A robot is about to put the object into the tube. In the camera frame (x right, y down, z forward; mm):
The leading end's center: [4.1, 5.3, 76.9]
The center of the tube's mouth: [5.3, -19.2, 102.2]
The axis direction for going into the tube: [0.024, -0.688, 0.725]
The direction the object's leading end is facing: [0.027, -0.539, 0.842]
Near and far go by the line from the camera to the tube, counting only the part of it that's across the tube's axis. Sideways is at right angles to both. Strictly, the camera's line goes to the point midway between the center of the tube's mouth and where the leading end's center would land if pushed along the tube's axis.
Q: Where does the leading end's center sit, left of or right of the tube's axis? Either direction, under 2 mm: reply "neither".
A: neither

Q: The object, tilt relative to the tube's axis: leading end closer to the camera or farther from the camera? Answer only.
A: farther

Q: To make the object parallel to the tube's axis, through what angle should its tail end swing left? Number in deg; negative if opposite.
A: 0
